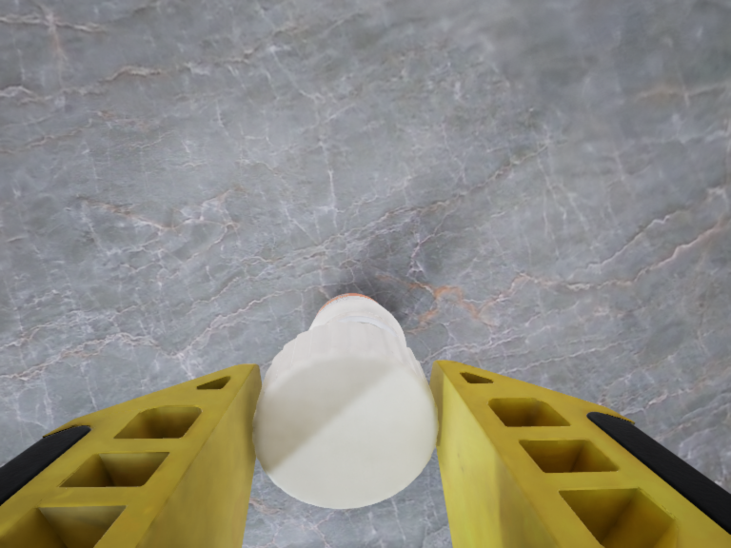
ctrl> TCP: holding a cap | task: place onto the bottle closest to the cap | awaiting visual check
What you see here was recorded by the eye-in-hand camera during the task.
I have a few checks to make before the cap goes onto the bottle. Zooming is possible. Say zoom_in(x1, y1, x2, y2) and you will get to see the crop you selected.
zoom_in(210, 250, 500, 540)
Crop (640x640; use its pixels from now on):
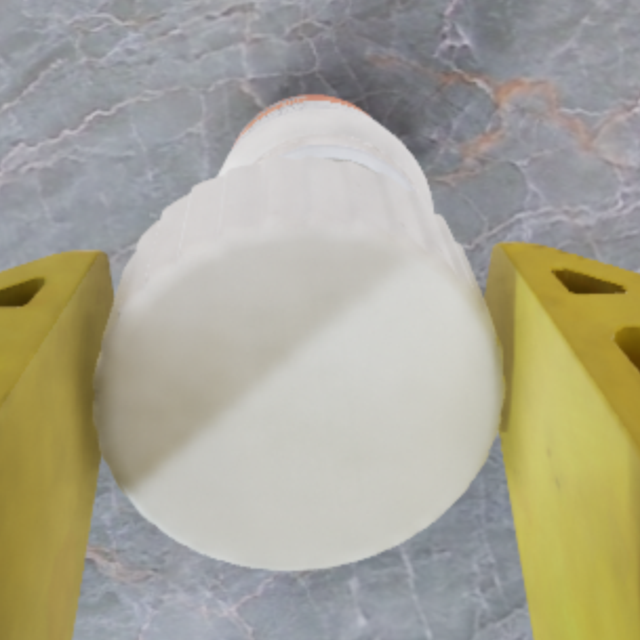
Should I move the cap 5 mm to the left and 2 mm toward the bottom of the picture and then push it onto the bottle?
Not yet. That move goes the wrong way. Swing the cap's back end 15 degrees toward the top of the picture, pivoting on its leading end. Shift the cap 5 mm to the right and 2 mm toward the bottom of the picture. Then push it straight on.
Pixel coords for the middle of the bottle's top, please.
[327, 251]
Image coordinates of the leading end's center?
[298, 323]
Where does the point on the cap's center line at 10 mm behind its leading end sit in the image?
[301, 377]
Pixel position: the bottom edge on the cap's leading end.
[297, 474]
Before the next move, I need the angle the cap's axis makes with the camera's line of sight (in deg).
33 degrees
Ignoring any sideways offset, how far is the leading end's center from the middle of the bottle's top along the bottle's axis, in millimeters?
Hard to tell from nearly end-on: probably 33 to 49 mm. A side view would help.
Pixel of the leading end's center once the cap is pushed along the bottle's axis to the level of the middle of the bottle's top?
[297, 241]
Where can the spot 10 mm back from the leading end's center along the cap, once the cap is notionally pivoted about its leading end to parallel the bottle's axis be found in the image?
[299, 354]
